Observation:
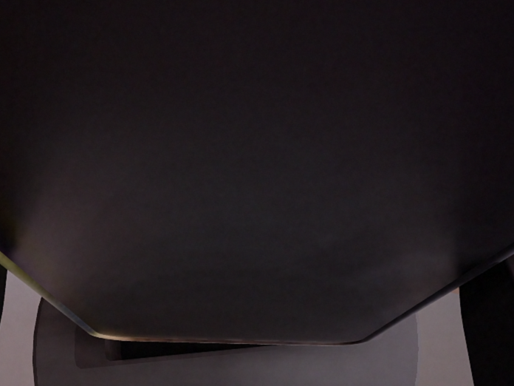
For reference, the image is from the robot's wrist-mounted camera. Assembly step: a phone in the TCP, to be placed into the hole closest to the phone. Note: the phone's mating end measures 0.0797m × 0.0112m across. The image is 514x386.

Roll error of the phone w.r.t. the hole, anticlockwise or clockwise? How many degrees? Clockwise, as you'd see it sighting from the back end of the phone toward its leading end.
Clockwise, 7 deg

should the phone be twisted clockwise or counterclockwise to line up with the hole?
counterclockwise

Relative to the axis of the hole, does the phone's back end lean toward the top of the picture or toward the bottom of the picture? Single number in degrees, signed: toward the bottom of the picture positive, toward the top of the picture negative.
-6

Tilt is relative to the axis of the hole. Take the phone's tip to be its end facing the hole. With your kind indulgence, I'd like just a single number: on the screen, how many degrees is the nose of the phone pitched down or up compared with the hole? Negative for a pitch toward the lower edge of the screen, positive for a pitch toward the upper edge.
-6°

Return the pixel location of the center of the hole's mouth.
(232, 328)

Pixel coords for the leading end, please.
(232, 325)

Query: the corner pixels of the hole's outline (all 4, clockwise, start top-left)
(104, 319), (351, 297), (357, 337), (104, 361)

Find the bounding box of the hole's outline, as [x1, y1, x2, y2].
[104, 297, 357, 361]

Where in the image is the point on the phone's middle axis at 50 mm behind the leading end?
(237, 284)

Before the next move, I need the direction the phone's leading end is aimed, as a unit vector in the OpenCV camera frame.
[-0.08, 0.43, 0.90]

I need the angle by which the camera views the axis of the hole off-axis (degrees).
4 deg

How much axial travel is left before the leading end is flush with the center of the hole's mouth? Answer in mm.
Unclear when looking along the axis: probably 9 to 28 mm. A side view would help.

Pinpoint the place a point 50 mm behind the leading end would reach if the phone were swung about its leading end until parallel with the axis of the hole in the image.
(236, 308)

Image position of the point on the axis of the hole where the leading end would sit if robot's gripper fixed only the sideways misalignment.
(234, 324)

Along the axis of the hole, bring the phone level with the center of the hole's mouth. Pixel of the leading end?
(231, 329)

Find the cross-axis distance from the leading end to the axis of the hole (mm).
0.7 mm
